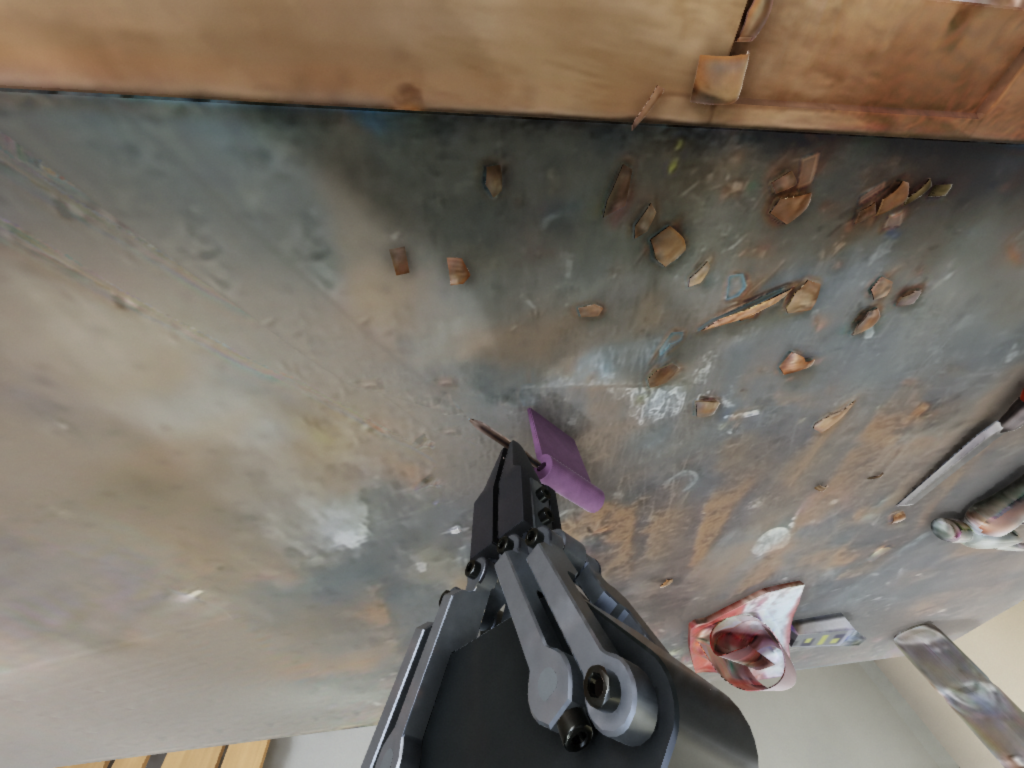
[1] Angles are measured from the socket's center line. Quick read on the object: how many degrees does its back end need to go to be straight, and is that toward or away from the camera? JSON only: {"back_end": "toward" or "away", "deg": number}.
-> {"back_end": "toward", "deg": 3.8}

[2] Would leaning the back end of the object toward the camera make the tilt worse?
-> No

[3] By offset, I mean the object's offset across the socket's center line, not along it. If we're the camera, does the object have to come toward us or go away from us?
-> toward us

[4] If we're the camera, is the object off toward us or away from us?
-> away from us

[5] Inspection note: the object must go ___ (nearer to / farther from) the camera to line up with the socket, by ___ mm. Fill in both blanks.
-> Nearer to, 2.4 mm
